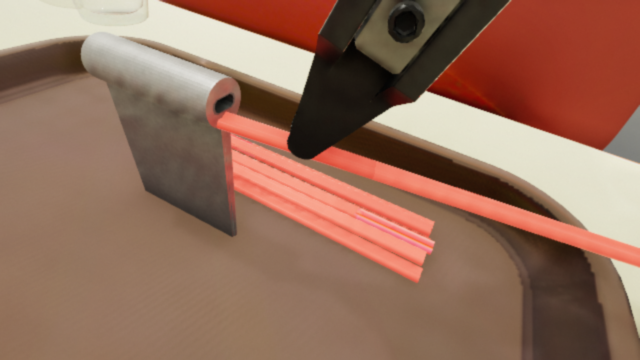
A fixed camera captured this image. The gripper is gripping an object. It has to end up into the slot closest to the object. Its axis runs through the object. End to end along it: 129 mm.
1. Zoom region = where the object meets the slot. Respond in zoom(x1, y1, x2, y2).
zoom(180, 40, 330, 190)
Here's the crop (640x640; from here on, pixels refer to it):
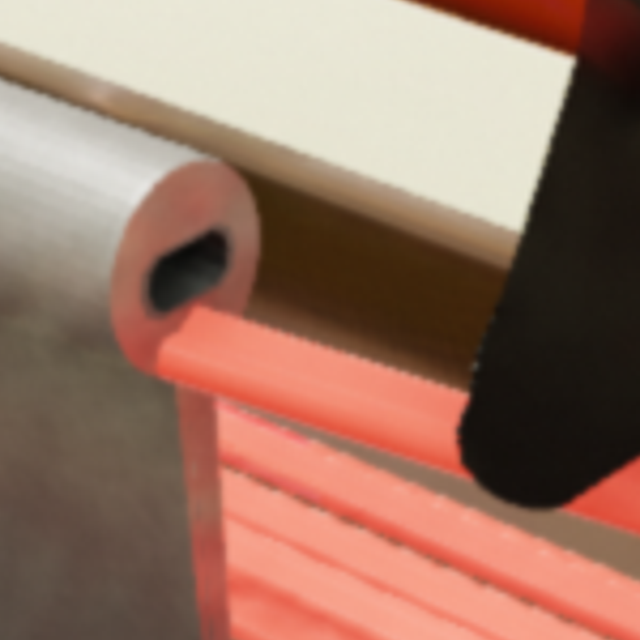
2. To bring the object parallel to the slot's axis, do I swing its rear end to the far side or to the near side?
Near side
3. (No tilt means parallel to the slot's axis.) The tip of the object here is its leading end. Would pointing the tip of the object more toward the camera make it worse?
Yes
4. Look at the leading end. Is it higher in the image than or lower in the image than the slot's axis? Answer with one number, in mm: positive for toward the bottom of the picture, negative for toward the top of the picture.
4.3
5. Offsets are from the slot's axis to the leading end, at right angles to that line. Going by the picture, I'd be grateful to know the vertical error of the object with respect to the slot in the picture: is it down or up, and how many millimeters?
Down, 4.3 mm
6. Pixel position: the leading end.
(179, 340)
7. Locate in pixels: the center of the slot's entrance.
(189, 271)
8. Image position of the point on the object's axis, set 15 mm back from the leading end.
(406, 415)
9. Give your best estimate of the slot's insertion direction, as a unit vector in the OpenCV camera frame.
[-0.88, -0.38, 0.27]
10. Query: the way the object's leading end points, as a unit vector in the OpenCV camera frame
[-0.95, -0.31, 0.00]
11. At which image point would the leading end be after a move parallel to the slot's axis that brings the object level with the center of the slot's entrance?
(159, 332)
